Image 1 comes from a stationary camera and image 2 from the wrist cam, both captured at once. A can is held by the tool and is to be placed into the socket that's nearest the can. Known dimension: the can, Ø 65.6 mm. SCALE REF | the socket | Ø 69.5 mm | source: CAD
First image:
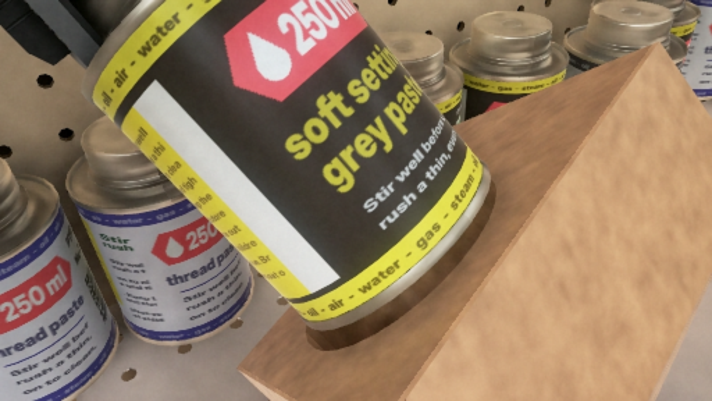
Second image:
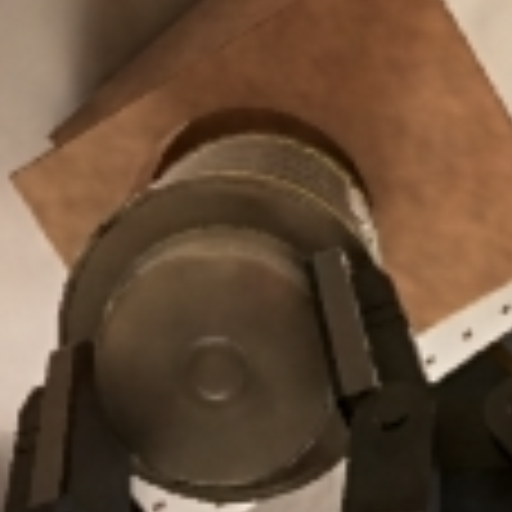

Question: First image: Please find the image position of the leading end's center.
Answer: [392, 240]
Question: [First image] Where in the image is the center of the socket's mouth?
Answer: [395, 255]
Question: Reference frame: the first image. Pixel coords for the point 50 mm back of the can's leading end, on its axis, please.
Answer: [270, 102]
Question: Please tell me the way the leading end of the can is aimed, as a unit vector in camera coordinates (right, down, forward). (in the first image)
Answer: [0.65, 0.73, 0.21]
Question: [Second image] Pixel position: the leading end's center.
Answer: [257, 253]
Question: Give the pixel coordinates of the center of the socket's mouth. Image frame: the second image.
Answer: [249, 233]
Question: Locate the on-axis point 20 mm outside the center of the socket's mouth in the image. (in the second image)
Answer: [241, 249]
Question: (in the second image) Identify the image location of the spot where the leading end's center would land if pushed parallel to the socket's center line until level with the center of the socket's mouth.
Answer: [259, 249]
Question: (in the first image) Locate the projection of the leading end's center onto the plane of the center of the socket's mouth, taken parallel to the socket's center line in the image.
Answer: [404, 253]
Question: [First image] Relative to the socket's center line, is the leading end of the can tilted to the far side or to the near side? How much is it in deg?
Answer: 0°
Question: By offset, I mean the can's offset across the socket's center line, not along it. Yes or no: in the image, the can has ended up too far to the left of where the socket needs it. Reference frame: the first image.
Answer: No
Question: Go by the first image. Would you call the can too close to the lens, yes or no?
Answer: Yes
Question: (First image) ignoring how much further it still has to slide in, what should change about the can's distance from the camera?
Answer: make it farther
